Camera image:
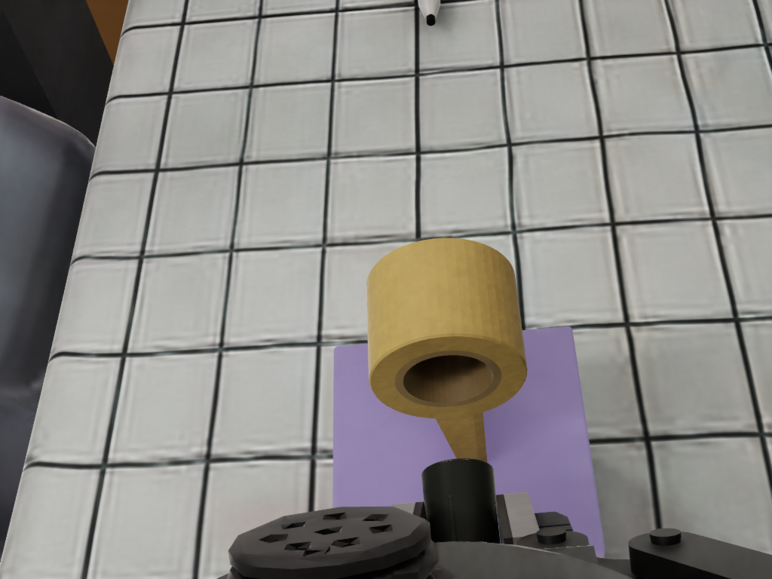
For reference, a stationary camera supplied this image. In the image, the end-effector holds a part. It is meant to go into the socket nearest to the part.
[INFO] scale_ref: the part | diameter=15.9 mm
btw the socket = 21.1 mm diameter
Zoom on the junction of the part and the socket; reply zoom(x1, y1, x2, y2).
zoom(300, 299, 580, 579)
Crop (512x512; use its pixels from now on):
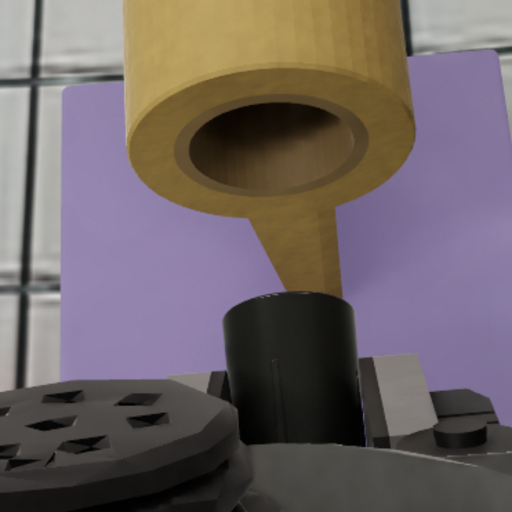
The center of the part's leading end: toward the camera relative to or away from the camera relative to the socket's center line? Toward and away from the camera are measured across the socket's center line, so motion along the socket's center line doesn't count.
toward
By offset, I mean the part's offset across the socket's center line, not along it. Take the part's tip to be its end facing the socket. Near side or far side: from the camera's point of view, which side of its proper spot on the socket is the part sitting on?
Near side
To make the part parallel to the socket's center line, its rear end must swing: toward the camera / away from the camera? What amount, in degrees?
5° toward
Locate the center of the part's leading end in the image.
x=288, y=316
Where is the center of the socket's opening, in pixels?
x=271, y=147
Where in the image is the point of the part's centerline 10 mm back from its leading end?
x=295, y=396
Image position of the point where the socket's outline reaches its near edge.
x=267, y=102
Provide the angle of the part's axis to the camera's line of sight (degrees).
68
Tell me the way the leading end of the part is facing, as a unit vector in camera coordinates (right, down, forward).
[-0.05, -0.85, 0.52]
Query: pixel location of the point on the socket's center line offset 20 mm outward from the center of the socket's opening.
x=282, y=287
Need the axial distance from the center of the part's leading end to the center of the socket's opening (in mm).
25
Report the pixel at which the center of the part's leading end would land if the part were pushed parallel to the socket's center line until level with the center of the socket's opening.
x=273, y=135
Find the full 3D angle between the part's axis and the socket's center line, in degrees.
5
